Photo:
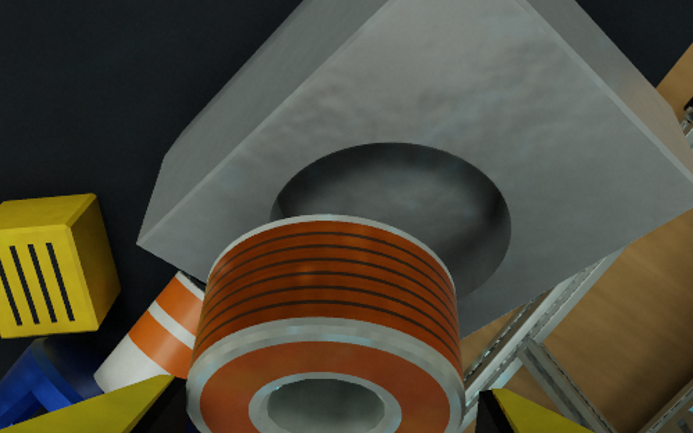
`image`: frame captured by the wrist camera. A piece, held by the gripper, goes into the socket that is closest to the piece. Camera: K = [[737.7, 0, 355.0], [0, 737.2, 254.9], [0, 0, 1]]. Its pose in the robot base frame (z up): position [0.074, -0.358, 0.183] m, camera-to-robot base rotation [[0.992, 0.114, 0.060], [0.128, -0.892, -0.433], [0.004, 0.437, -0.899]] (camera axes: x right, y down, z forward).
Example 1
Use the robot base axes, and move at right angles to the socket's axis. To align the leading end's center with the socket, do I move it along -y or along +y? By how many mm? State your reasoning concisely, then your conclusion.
Move right ≈ 10.5 mm, along [0.99, 0.11, 0.02]
Move farther from the camera ≈ 2.6 mm, along [0.11, -0.93, -0.35]
y: 10.5 × 0.11 + 2.6 × -0.93 = -1.3 mm
=> -y, 1.3 mm

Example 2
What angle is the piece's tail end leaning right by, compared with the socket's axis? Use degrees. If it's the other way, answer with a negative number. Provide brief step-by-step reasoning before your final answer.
Leading end at (331, 300)
20 mm back along its center line: (326, 397)
If it were straight, that would be at (325, 396)
The difference has a component of 0.7 px right
At about 6.26 px/mm, that's 0.7 / 6.26 = 0.1 mm
Its tail end leans asin(0.1 / 20) = 0° that way
=> 0

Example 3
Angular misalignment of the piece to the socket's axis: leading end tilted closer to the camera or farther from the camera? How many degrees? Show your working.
If it were straight, the piece would be seen about 50° from end-on
It's seen about 50° from end-on
Its tail end leans 50 - 50 = 0°
=> 0°

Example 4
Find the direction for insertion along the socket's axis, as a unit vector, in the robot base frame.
[-0.02, 0.35, -0.94]

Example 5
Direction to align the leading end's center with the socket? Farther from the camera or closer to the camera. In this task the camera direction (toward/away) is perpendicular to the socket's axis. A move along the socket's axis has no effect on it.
farther

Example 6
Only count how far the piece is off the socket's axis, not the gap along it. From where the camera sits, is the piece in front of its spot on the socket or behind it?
in front

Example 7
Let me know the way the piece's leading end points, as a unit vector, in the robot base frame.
[-0.02, 0.36, -0.93]

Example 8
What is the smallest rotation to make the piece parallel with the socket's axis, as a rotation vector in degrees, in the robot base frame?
[0, 0, 0]

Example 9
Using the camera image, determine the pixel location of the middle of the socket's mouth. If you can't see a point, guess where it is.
(388, 239)

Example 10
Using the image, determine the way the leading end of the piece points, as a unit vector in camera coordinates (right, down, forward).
[0.02, -0.73, 0.69]

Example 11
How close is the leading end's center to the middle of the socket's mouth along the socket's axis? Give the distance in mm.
18.6 mm

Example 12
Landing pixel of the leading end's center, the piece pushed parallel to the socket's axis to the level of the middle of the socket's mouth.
(335, 228)
